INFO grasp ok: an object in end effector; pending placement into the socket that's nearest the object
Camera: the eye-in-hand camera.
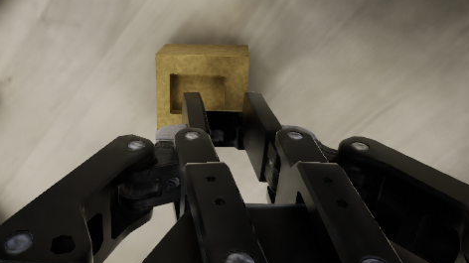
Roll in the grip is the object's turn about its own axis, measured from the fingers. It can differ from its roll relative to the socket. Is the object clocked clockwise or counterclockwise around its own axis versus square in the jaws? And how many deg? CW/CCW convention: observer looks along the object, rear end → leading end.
0.2 degrees counterclockwise

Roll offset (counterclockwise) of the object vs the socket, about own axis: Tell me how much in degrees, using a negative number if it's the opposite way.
-0.8

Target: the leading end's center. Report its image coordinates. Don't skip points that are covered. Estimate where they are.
(217, 128)

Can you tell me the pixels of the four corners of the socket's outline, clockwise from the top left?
(169, 73), (225, 75), (224, 116), (169, 114)

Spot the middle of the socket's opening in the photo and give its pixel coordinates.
(196, 95)

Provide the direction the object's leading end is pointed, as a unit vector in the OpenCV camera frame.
[-0.02, -0.12, 0.99]

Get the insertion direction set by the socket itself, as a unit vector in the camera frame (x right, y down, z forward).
[0.20, -0.31, 0.93]

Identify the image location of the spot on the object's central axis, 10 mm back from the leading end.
(221, 132)

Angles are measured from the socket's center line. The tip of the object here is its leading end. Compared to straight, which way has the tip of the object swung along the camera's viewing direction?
Away from the camera

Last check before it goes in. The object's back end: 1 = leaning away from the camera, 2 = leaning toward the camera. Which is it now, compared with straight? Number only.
2

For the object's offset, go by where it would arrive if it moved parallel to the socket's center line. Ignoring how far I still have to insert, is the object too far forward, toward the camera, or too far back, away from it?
It's too far back.

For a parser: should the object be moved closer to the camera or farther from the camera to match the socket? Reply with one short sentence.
It should be moved closer to the camera.

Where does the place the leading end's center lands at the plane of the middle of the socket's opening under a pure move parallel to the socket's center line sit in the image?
(218, 117)

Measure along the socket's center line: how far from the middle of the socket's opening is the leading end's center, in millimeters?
14.0 mm

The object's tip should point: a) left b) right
b

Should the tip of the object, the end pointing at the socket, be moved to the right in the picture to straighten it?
Yes
